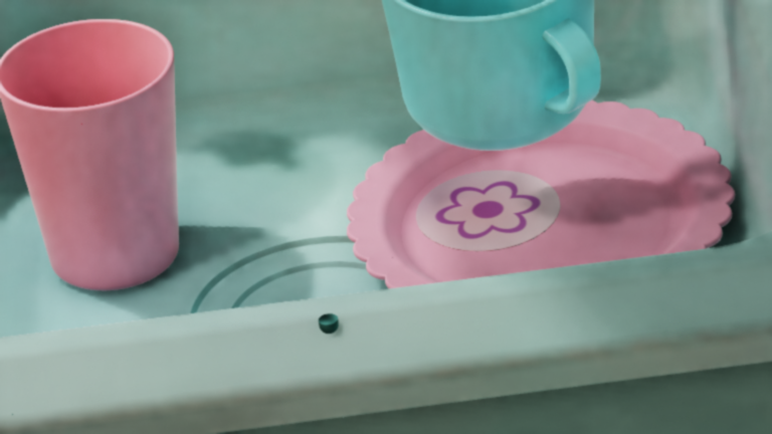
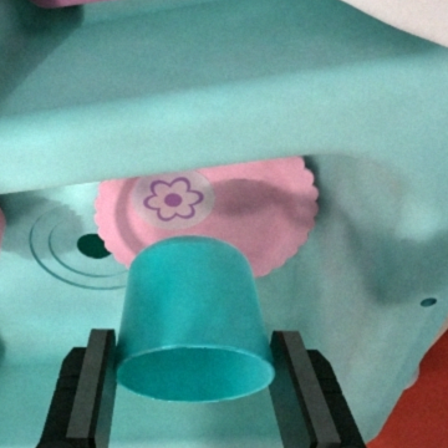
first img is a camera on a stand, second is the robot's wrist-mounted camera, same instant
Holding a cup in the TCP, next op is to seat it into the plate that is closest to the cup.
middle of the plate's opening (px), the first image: [531, 204]
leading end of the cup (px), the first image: [499, 102]
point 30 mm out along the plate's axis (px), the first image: [521, 94]
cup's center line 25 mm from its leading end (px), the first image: [490, 14]
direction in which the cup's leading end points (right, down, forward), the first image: [0.11, 0.76, 0.64]
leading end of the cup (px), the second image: [188, 264]
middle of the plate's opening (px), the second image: [199, 222]
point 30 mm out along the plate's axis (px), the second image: [203, 279]
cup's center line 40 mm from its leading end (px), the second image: [192, 373]
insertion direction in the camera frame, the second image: [0.02, -0.71, 0.70]
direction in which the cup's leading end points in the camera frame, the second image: [0.02, -0.79, 0.61]
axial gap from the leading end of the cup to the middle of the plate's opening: 26 mm
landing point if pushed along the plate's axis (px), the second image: [186, 216]
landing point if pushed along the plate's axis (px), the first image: [508, 197]
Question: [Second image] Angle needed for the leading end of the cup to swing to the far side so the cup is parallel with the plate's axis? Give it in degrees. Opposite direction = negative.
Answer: 6
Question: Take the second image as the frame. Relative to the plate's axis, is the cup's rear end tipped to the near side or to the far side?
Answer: far side
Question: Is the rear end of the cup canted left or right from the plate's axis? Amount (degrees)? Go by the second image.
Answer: left, 1°
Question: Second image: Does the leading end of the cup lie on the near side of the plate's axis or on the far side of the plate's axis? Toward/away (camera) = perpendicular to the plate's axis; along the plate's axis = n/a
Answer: near side
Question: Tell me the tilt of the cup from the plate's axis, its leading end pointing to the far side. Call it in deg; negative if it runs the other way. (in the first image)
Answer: 6
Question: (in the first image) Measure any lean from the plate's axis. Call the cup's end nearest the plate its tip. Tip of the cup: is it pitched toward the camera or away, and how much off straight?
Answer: Away, 6°
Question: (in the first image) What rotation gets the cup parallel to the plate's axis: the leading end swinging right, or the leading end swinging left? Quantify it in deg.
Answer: left, 1°
